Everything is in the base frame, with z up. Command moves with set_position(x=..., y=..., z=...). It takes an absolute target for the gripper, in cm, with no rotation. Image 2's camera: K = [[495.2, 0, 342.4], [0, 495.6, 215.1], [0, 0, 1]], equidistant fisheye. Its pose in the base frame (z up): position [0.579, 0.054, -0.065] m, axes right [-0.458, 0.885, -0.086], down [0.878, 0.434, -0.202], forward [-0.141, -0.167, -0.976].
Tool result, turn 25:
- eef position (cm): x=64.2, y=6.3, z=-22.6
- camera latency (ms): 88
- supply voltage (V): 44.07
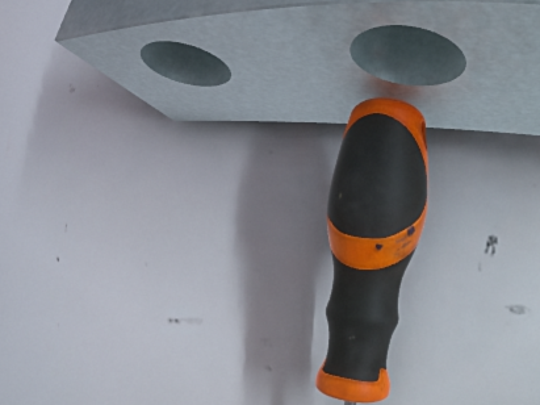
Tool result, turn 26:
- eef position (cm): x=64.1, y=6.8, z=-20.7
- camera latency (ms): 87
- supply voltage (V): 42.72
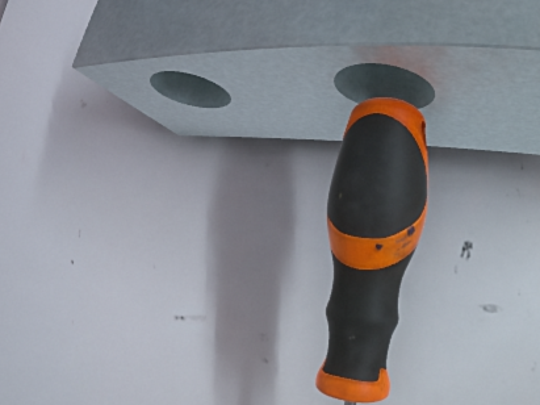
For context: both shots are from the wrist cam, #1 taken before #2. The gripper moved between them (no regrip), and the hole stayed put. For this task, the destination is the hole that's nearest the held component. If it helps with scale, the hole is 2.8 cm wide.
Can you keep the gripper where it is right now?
set_position(x=64.1, y=6.8, z=-20.7)
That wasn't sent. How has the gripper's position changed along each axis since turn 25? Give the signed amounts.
x=-0.1, y=0.5, z=1.9
